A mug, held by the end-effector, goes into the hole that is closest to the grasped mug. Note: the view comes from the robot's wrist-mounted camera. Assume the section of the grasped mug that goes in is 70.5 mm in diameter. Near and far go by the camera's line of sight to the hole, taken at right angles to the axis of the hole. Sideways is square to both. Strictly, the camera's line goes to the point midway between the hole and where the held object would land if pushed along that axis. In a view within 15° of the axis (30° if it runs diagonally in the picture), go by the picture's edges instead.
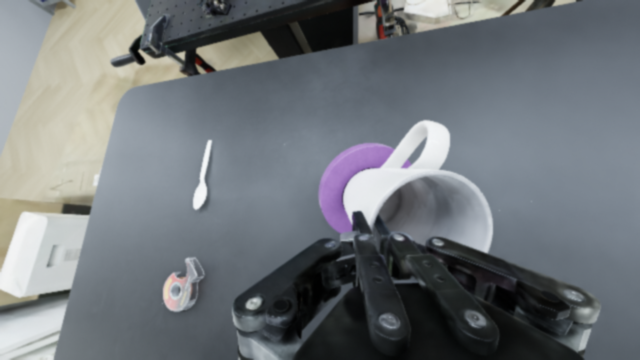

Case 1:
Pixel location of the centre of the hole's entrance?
(370, 195)

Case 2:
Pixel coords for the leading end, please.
(372, 197)

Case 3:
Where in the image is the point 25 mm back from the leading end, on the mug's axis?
(379, 202)

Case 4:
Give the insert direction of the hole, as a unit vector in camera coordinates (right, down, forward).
[-0.18, -0.34, 0.92]

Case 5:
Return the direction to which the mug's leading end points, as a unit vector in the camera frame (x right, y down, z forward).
[-0.08, -0.12, 0.99]

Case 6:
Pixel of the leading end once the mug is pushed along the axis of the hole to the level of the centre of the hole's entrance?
(368, 193)

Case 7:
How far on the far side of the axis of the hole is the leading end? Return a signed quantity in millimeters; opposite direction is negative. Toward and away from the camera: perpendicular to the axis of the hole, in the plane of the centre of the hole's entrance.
-3

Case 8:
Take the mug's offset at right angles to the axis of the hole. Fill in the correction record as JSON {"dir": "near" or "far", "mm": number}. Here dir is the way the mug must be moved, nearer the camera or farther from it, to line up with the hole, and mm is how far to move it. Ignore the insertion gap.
{"dir": "far", "mm": 3}

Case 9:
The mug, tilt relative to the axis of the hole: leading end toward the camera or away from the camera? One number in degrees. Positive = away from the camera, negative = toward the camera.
14

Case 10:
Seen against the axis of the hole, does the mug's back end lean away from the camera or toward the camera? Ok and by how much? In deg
14 degrees toward
